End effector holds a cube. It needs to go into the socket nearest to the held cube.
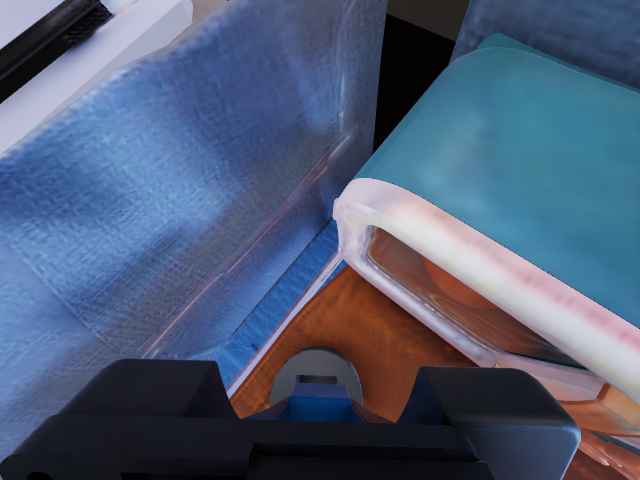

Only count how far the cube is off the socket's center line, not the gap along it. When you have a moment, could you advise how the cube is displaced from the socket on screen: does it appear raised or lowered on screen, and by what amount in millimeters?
Raised, 4.4 mm
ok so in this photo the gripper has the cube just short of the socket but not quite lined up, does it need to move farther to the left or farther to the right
farther to the left
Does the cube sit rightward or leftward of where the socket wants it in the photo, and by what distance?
Rightward, 6.4 mm
